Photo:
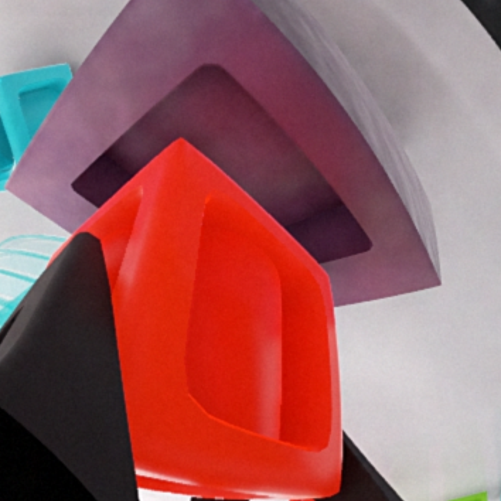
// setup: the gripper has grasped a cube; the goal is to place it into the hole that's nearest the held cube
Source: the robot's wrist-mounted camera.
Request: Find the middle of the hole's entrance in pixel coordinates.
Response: [213, 214]

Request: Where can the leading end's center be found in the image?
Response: [187, 262]

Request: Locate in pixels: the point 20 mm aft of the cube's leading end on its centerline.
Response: [172, 348]

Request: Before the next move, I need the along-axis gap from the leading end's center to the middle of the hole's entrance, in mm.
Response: 8

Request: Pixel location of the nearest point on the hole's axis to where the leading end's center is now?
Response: [203, 248]

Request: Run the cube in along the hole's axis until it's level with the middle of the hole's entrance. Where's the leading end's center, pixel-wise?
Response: [197, 231]

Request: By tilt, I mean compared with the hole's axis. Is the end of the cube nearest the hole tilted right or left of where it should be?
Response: left

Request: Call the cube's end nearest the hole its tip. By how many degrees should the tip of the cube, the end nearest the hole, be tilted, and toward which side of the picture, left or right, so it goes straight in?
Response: 7.9° to the right

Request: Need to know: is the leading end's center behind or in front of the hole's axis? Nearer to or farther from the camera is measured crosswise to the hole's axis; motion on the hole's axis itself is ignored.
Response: Behind

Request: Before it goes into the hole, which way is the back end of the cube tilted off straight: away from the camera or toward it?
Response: The back end is tilted 11.6° toward the camera.

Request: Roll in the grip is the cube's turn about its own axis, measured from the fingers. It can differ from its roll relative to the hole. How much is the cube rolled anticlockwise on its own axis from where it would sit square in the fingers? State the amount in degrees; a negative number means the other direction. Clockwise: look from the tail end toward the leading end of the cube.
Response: -0.5

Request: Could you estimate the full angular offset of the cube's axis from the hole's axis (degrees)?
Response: 14.0
